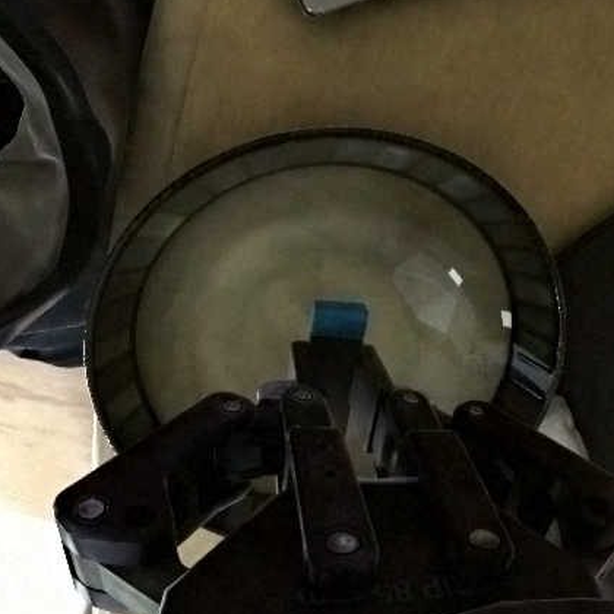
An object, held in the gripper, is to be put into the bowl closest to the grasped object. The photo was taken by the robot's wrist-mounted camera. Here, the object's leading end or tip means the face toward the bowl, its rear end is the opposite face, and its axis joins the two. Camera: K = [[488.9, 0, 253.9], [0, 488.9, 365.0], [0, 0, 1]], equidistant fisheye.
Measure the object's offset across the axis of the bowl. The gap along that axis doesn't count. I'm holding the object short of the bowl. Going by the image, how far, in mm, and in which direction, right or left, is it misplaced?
2.7 mm, left
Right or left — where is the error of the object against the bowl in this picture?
Left
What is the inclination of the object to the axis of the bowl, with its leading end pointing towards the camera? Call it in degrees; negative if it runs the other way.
-0.5
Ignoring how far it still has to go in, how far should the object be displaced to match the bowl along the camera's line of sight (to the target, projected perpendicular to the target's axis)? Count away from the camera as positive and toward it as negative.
+8.5 mm
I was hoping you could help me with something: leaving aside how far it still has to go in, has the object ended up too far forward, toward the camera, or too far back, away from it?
forward
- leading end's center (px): [326, 389]
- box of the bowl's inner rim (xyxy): [92, 140, 558, 548]
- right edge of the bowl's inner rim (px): [559, 355]
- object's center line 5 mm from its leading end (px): [327, 397]
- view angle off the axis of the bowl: 35.5 deg
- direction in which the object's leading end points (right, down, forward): [0.03, -0.51, 0.86]
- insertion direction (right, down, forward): [0.04, -0.52, 0.85]
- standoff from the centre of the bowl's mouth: 6.8 mm
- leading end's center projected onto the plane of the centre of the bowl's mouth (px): [325, 379]
